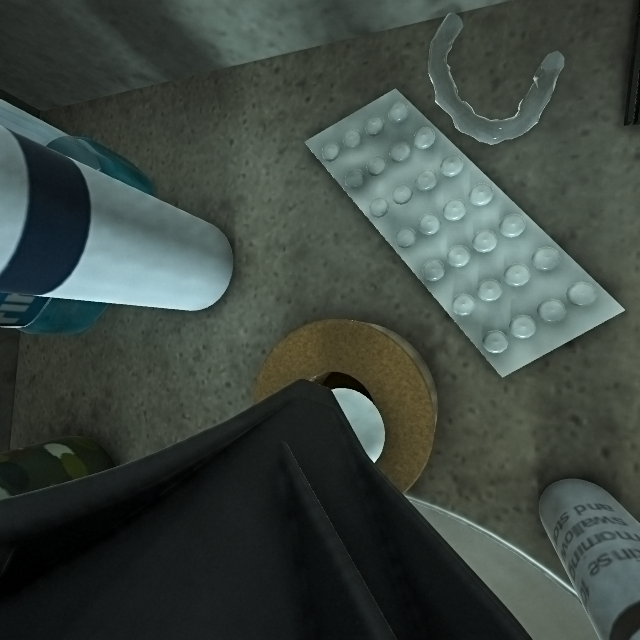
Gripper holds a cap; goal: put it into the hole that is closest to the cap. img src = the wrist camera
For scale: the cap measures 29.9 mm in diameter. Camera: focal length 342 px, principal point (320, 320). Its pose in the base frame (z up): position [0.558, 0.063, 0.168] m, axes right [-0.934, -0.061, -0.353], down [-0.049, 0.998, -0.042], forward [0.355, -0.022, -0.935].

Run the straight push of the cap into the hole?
No. Swing the cap's rear end 10.4° right and 3.5° toward the top of the picture, pivoting on its leading end. Shift the cap 8.7 mm left and 2.0 mm toward the top of the picture. Then guide it straight in.
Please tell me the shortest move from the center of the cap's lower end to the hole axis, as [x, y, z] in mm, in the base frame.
[8.8, -1.4, 0.0]
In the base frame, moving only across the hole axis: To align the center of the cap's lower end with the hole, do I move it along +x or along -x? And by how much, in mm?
8.8 mm +x
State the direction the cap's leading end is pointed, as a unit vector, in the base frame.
[-0.18, -0.07, -0.98]
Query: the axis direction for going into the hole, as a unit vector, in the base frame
[0.00, 0.00, -1.00]
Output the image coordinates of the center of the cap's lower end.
(348, 426)
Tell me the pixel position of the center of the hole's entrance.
(334, 414)
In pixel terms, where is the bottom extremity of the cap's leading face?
(349, 466)
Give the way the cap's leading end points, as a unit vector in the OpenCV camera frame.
[0.52, -0.02, 0.86]
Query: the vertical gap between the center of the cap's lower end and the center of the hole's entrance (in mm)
9.3
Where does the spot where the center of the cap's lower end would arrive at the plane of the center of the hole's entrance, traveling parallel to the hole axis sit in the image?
(355, 421)
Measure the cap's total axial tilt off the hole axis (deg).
11.0
